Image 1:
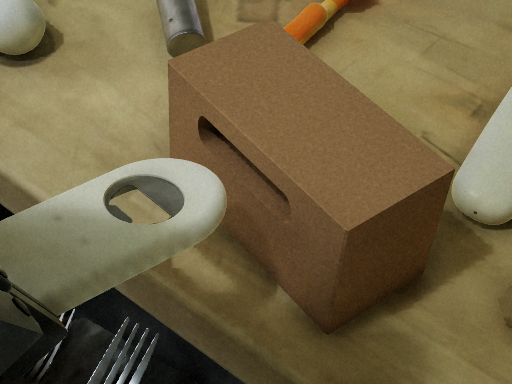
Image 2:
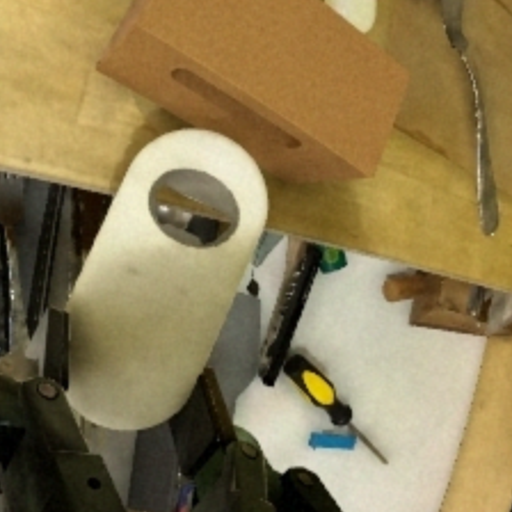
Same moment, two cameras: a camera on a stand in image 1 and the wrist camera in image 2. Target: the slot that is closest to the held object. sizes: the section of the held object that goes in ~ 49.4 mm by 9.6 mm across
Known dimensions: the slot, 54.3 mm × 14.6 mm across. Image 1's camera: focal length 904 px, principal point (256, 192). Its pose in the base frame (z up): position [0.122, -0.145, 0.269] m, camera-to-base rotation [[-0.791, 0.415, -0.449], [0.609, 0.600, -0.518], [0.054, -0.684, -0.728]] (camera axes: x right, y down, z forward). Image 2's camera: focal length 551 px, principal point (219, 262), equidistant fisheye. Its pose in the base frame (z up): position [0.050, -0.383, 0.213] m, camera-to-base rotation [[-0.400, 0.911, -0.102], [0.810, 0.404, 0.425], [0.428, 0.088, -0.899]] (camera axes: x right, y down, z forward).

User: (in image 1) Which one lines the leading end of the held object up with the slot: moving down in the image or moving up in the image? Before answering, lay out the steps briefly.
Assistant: Leading end at (213, 176), slot at (242, 168)
Gap along the axis ≈ 12.0 mm
Pushed straight in, it lands at (241, 162)
Its miss has a component of 6.0 px up in the image
Scale that way ≈ 2.83 px/mm
Offset = 6.0 / 2.83 = 2.1 mm
Final answer: Down
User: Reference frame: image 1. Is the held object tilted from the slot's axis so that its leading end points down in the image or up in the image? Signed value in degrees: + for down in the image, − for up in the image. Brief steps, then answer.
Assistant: Leading end at (213, 176)
50 mm back along its center line: (87, 239)
If it were straight, that would be at (87, 239)
The difference has a component of 0.3 px up in the image
At about 3.11 px/mm, that's 0.3 / 3.11 = 0.1 mm
Its rear end leans asin(0.1 / 50) = 0° that way
Final answer: 0
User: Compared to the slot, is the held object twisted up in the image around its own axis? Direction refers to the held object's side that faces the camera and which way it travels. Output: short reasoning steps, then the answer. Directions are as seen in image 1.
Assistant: Across its leading end, its midline runs from (212, 167) to (214, 185)
Matched to the slot, that would run from (213, 169) to (213, 183)
So it's rolled about 14° up in the image
Final answer: Yes
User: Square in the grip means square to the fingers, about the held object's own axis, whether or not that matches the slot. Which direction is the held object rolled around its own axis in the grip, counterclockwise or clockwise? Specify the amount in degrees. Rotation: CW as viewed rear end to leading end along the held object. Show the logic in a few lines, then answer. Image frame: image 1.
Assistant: Across its leading end, its midline runs from (212, 167) to (214, 185)
Square in the fingers, that would run from (213, 168) to (213, 183)
So it's rolled about 13° counterclockwise
Final answer: Counterclockwise, 13°
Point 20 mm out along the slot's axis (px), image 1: (195, 192)
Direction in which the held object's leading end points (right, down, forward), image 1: [0.79, -0.41, 0.45]
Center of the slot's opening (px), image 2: (237, 110)
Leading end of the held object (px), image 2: (225, 137)
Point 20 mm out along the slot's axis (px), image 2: (214, 159)
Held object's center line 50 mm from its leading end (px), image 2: (164, 271)
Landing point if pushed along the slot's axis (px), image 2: (238, 107)
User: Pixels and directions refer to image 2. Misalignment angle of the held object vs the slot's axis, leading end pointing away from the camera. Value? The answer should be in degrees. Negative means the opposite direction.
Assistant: 0
